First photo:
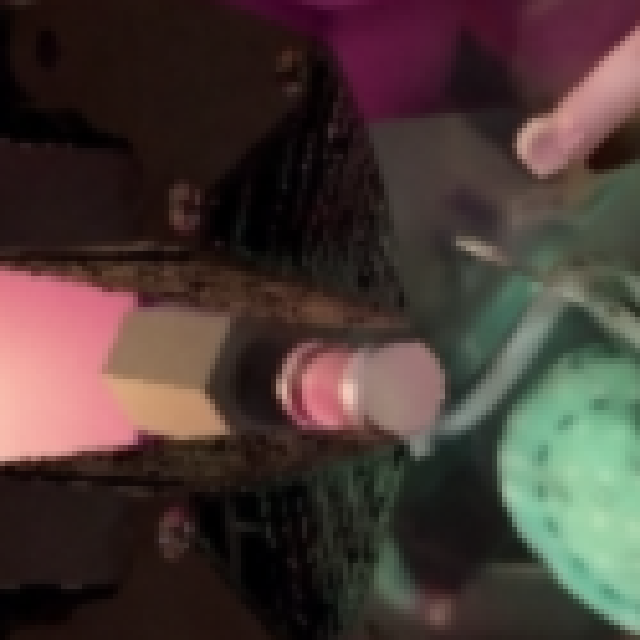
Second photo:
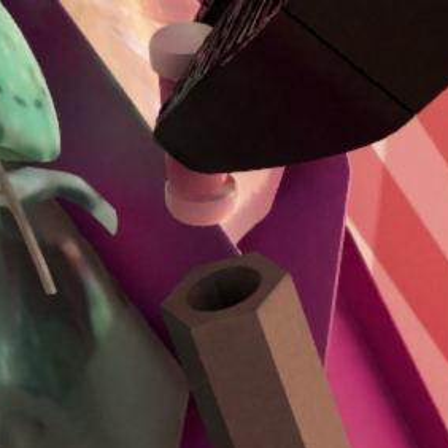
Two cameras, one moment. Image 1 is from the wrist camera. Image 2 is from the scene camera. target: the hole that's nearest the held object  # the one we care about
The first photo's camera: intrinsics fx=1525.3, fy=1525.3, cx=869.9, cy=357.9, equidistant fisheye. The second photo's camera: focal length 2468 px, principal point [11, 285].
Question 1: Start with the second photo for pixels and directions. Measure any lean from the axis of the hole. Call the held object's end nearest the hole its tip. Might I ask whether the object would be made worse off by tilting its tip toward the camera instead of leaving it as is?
No
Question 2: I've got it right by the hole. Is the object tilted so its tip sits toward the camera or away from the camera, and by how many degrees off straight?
Tip away from the camera, 6°
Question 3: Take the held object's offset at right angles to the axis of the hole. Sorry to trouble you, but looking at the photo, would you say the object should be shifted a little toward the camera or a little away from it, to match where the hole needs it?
away
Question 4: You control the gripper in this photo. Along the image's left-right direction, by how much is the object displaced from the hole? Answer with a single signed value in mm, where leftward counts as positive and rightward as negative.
-1 mm
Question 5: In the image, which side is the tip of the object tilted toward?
Left
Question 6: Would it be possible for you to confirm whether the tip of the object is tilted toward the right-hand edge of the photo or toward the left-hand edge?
It is tilted toward the left-hand edge.
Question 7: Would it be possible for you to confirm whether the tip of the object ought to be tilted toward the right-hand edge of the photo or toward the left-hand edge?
It ought to be tilted toward the right-hand edge.
